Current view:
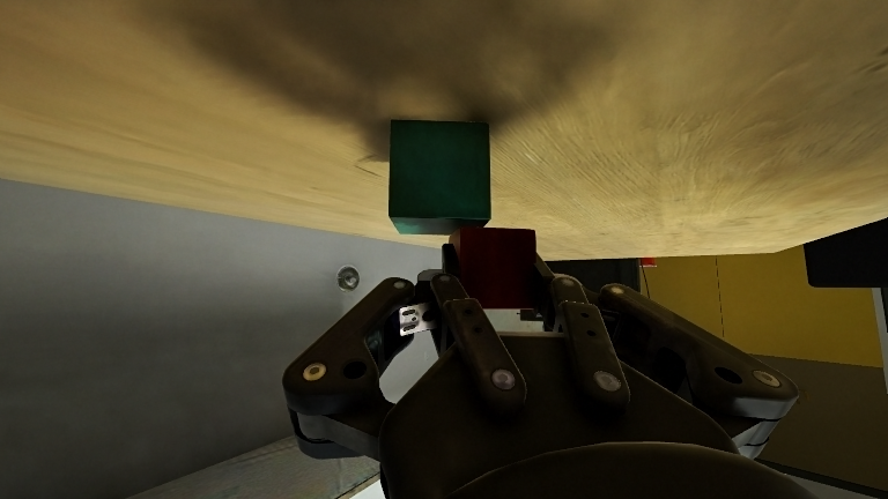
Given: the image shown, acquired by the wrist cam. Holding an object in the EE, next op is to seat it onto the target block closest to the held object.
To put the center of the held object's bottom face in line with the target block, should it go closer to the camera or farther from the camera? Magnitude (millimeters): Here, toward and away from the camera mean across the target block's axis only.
Hard to tell from this view: somewhere between 3 mm closer and 11 mm farther. A closer look or another angle would help.

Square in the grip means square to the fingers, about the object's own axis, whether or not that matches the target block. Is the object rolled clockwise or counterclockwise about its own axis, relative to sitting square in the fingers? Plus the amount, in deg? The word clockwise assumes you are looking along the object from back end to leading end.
clockwise, 6°

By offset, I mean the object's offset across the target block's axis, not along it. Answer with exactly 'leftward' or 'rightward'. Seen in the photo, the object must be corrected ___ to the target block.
leftward

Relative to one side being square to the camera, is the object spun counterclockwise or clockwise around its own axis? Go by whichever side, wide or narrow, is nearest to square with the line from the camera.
clockwise

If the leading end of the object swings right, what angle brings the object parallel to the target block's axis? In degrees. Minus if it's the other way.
0

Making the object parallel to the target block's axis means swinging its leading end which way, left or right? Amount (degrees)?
0°
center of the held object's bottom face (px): [487, 233]
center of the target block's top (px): [439, 228]
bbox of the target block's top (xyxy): [387, 218, 492, 235]
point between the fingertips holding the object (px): [487, 260]
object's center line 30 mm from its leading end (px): [487, 287]
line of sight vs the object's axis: 81°
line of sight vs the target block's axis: 80°
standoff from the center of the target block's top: 3 mm
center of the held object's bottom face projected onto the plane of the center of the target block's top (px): [487, 227]
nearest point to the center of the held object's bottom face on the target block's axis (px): [438, 233]
